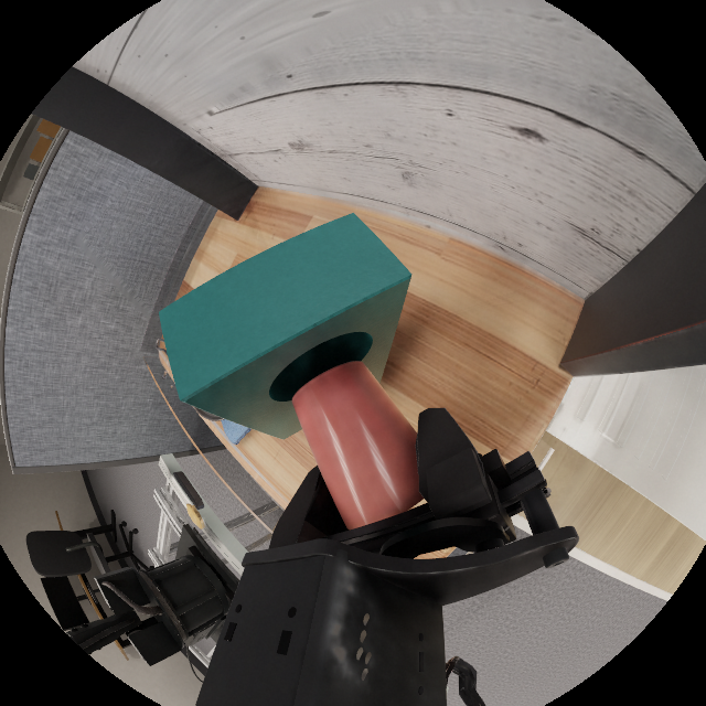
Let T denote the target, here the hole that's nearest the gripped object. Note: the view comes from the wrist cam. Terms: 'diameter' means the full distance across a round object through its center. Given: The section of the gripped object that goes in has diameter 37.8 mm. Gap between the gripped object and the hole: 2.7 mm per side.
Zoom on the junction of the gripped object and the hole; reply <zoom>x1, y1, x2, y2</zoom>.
<zoom>210, 280, 510, 580</zoom>
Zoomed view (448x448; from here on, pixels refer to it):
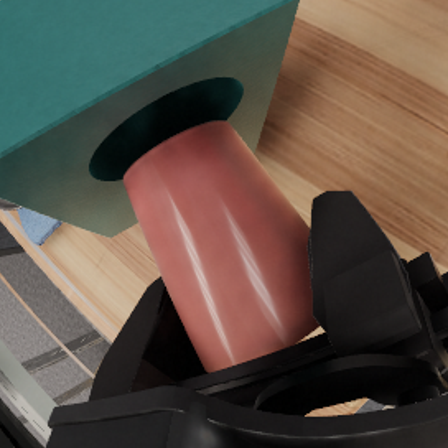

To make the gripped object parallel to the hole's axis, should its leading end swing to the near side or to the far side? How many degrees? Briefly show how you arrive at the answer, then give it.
If it were straight, the gripped object would be seen about 74° from end-on
It's seen about 75° from end-on
Its rear end leans 75 - 74 = 1° to the far side, so its leading end points to the near side
=> Far side, 1 degree

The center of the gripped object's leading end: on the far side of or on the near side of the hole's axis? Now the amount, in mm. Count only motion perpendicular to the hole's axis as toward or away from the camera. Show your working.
Leading end at [176, 153], hole at [169, 134]
Gap along the axis ≈ 2.3 mm
Pushed straight in, it lands at [172, 146]
Its miss has a component of 12.7 px to the far side
Scale that way ≈ 1.23 px/mm
Offset = 12.7 / 1.23 = 10.3 mm
=> Far side, 10.3 mm

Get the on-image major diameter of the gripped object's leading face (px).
123 px

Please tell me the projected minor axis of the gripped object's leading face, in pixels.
32 px

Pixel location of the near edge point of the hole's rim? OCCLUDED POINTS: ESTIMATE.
[151, 102]

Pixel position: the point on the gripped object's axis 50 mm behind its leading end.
[273, 318]

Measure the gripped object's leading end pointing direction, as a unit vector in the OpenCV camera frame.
[-0.49, -0.81, 0.31]

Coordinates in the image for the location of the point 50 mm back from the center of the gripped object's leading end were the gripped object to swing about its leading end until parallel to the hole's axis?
[278, 315]
